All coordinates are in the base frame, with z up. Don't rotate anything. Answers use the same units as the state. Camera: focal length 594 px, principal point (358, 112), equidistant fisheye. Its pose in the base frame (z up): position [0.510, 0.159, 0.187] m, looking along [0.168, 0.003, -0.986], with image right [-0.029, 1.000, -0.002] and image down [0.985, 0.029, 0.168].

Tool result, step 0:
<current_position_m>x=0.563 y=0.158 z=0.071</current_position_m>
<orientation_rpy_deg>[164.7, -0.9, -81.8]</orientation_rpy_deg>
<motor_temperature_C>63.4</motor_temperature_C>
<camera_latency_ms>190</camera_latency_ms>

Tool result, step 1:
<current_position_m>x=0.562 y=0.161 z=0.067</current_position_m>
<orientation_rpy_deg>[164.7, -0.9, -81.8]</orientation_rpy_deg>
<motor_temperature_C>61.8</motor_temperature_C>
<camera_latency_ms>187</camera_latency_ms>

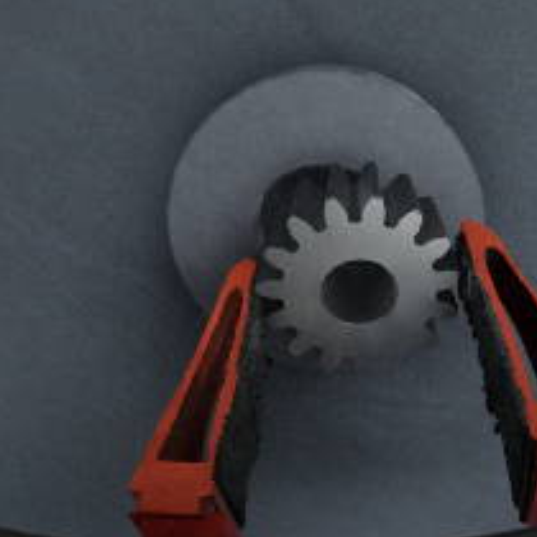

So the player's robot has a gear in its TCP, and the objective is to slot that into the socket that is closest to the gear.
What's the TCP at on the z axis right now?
0.067 m
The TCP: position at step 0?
x=0.563 y=0.158 z=0.071
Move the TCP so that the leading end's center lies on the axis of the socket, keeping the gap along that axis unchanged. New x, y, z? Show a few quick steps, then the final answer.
Now at x=0.562 y=0.161 z=0.067
Move by x=0.011 y=-0.010 z=0.000
x: 0.562 + 0.011 = 0.573
y: 0.161 - 0.010 = 0.151
z: 0.067 + 0.000 = 0.067
Final answer: x=0.573 y=0.151 z=0.067
